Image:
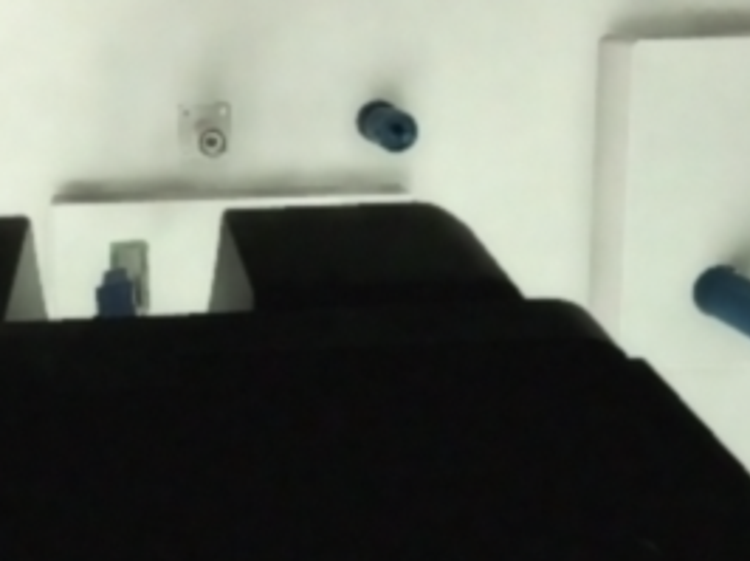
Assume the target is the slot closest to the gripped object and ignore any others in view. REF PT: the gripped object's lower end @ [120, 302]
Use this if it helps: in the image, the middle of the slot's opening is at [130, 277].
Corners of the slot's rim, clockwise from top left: [117, 248], [141, 247], [142, 306], [118, 307]
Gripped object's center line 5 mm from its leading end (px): [120, 312]
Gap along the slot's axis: 29.8 mm
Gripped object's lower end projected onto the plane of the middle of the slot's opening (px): [118, 251]
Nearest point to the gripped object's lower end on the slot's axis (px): [134, 332]
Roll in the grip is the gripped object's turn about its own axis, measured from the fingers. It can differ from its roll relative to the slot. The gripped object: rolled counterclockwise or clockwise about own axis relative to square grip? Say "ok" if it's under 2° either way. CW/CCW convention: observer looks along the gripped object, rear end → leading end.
Counterclockwise
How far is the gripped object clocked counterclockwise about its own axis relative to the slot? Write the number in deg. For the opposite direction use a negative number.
9
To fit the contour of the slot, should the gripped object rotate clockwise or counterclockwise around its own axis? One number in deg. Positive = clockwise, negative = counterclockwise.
9
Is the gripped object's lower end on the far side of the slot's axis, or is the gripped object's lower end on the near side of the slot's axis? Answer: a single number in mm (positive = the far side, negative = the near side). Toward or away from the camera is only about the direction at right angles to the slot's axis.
-8.9
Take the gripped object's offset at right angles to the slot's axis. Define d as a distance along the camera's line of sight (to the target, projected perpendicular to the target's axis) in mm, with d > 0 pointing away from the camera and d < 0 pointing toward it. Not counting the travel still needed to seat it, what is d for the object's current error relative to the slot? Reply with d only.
-8.9
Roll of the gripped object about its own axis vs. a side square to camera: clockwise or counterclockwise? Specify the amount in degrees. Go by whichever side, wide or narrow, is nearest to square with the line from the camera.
8° counterclockwise
